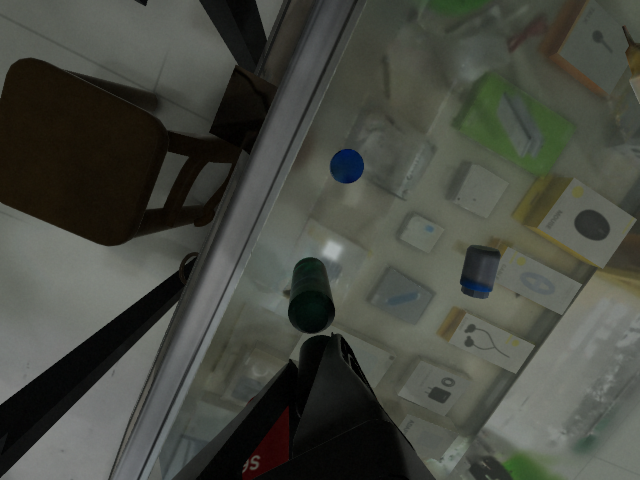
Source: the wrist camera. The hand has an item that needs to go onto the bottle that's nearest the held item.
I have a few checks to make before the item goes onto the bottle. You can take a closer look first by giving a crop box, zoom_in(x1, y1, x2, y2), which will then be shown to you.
zoom_in(260, 280, 390, 410)
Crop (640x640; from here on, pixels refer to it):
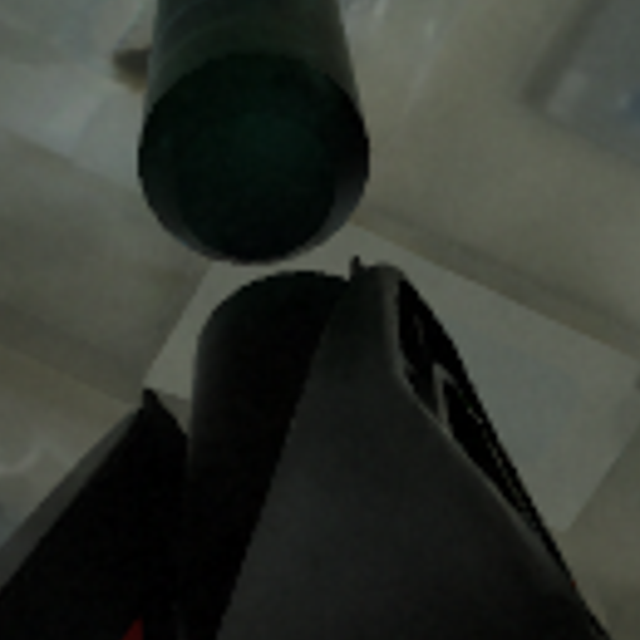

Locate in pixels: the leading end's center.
(300, 363)

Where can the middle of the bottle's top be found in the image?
(256, 188)

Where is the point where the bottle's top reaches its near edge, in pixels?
(250, 108)

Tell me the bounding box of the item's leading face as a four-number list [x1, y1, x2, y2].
[194, 270, 406, 452]

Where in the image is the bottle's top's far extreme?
(261, 266)

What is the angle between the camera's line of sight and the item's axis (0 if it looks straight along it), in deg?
38

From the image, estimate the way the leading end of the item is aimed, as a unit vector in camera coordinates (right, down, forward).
[-0.02, -0.27, 0.96]

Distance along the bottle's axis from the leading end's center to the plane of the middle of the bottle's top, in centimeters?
2.81 cm

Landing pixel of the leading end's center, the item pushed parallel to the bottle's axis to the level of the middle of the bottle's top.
(287, 216)

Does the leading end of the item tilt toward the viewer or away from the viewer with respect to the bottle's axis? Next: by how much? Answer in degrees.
3 degrees toward

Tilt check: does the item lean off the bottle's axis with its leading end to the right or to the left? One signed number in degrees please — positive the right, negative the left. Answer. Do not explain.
2

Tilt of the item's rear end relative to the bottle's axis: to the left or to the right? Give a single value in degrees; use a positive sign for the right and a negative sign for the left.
-2

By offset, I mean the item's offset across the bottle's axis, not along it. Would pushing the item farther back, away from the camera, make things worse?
Yes

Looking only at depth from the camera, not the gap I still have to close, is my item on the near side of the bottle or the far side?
It's on the far side.
